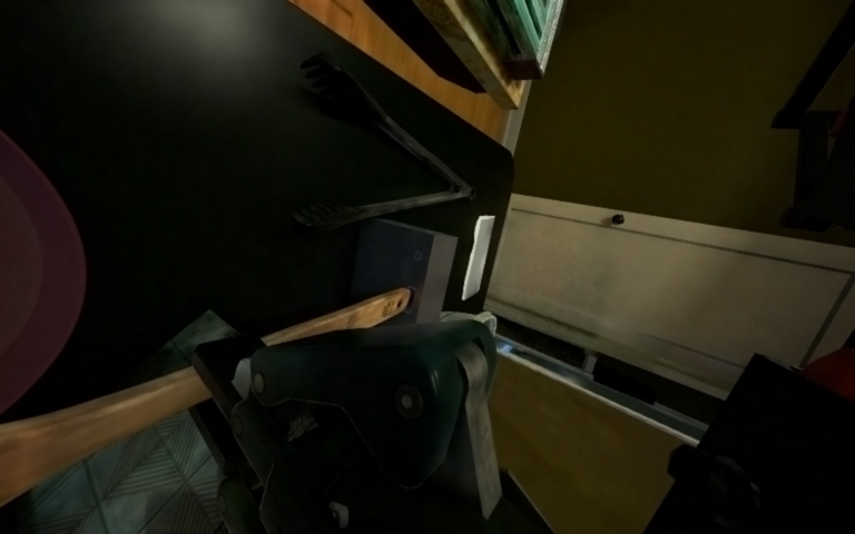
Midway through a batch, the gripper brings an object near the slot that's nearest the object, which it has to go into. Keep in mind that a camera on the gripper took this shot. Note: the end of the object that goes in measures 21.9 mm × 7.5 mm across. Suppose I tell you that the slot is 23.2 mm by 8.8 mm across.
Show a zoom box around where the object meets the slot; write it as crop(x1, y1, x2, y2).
crop(320, 230, 440, 350)
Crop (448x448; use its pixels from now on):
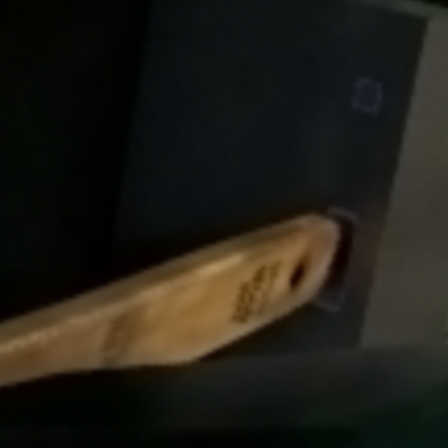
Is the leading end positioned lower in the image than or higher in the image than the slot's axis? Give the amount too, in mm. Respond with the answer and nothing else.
higher, 2.6 mm
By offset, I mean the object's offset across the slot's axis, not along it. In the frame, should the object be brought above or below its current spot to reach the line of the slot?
Below
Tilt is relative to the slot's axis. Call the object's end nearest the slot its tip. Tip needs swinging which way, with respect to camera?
Toward the camera.
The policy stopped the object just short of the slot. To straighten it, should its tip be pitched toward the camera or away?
Its tip should be pitched toward the camera.
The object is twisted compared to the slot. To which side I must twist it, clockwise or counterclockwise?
Counterclockwise
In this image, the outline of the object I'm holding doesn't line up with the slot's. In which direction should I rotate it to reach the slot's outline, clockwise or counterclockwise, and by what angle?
Counterclockwise, 6°.
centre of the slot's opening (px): (334, 259)
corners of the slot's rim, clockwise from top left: (329, 210), (357, 221), (338, 308), (311, 296)
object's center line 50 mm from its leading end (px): (217, 297)
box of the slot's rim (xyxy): [311, 210, 357, 308]
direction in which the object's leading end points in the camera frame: [0.36, -0.09, 0.93]
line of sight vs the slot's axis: 38°
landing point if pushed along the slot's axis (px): (335, 248)
